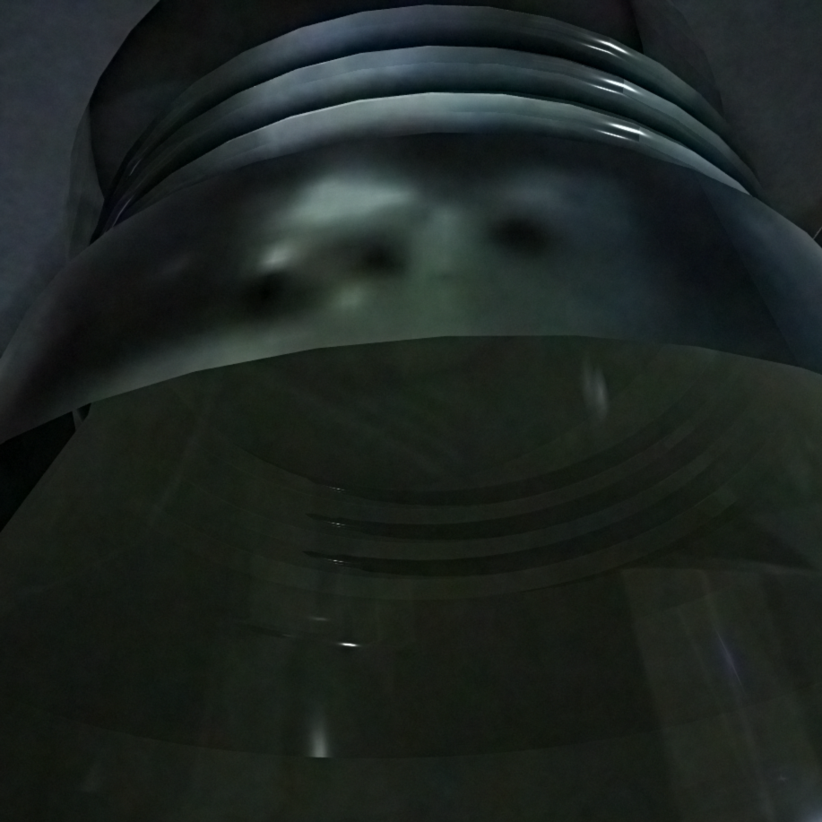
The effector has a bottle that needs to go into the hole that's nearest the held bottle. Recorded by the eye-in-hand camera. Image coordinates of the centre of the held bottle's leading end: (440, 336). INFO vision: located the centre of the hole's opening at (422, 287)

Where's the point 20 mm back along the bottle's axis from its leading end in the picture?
(449, 513)
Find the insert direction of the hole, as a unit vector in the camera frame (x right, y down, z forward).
[-0.22, -0.75, 0.63]
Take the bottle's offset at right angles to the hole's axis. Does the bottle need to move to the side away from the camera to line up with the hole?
Yes
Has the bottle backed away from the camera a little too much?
No
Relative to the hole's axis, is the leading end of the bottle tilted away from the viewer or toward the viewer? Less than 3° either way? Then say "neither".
Toward
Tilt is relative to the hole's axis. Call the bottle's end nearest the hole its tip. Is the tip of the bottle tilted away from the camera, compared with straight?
No
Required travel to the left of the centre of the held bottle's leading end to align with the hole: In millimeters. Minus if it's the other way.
0
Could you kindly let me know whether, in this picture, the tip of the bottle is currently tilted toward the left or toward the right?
The tip is tilted toward the right.
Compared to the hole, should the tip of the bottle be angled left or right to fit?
Left.
